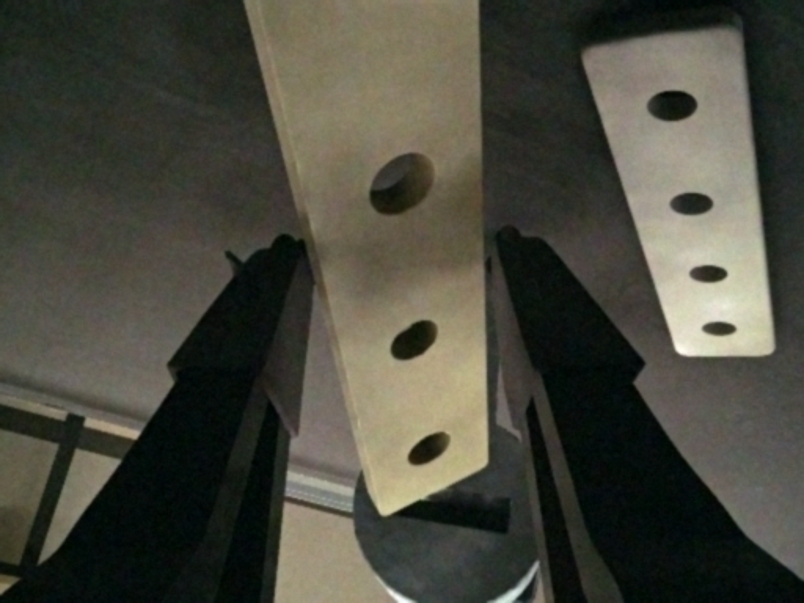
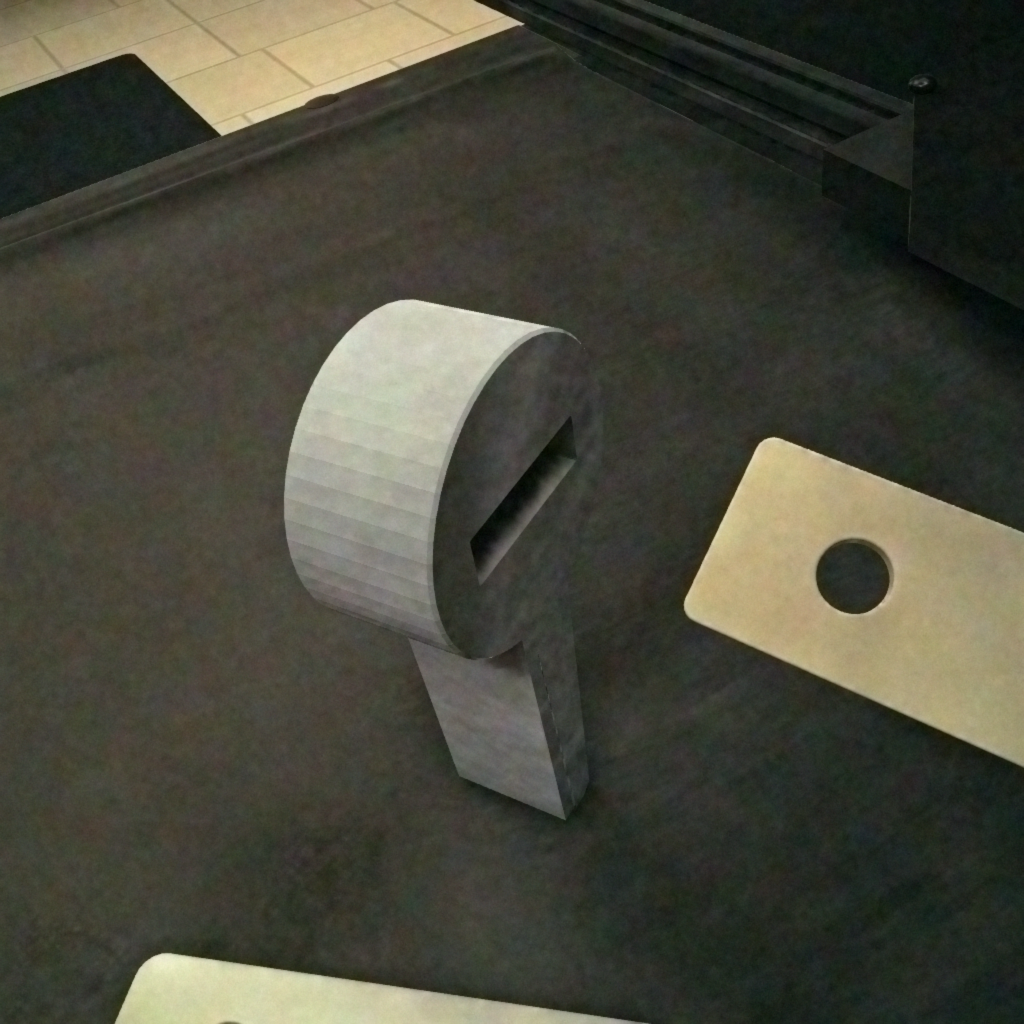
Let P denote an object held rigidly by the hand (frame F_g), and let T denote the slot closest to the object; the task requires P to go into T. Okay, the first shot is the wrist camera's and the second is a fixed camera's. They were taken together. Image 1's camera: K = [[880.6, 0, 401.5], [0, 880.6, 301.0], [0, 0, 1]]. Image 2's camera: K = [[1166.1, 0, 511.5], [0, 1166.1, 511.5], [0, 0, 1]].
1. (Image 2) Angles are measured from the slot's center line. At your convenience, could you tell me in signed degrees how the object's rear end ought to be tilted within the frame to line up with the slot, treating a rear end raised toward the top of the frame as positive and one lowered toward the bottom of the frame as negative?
+8°
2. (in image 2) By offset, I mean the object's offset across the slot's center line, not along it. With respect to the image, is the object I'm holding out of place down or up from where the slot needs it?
up
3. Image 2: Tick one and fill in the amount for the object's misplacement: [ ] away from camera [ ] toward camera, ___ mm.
Away from camera, 1 mm
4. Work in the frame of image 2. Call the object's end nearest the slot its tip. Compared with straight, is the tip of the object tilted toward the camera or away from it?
The tip is tilted 12° toward the camera.
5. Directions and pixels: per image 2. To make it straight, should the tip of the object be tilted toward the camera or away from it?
The tip should be tilted 12° away from the camera.
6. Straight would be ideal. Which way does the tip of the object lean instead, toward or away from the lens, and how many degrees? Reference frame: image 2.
Toward the lens, 12°
